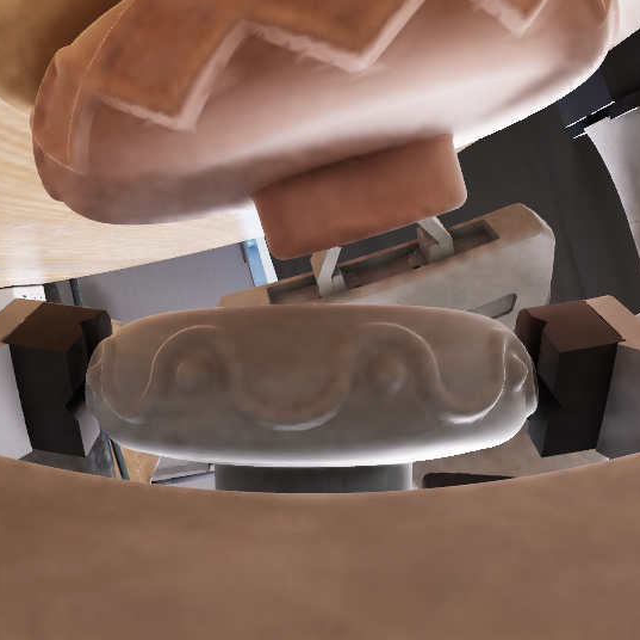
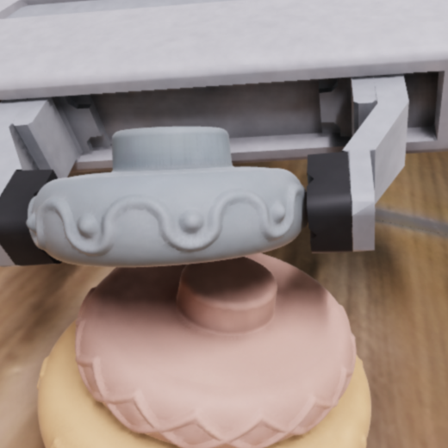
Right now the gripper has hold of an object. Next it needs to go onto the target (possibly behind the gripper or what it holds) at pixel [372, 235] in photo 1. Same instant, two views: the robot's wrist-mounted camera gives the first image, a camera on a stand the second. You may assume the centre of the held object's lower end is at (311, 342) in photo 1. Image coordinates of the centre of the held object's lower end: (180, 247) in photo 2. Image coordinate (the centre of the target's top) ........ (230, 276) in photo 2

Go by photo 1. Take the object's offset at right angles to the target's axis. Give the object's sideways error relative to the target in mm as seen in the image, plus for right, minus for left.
-12 mm
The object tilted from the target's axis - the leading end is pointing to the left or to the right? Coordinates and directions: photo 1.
Right
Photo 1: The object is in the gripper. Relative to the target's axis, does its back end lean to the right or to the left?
Left
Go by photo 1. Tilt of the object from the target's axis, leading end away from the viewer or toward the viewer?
Away
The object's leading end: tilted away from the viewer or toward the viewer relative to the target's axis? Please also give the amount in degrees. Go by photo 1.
20° away
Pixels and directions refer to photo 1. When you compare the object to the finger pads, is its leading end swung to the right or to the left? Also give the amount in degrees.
1° left
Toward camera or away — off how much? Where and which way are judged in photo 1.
12 mm away from the camera.
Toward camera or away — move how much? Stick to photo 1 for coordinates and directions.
12 mm toward the camera.
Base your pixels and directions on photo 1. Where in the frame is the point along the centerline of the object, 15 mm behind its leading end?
(312, 443)
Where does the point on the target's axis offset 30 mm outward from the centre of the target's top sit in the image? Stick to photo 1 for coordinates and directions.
(436, 448)
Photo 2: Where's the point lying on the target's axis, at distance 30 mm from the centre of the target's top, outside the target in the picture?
(247, 172)
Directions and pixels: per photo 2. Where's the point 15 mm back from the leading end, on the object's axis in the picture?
(175, 182)
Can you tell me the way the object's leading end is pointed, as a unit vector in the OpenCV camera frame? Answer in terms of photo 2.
[0.04, 0.99, 0.13]
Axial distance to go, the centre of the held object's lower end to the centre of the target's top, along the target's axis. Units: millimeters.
13 mm
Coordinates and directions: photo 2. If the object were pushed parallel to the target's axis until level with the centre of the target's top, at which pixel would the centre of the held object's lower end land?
(175, 292)
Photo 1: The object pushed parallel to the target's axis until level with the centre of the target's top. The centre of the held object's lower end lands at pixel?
(287, 258)
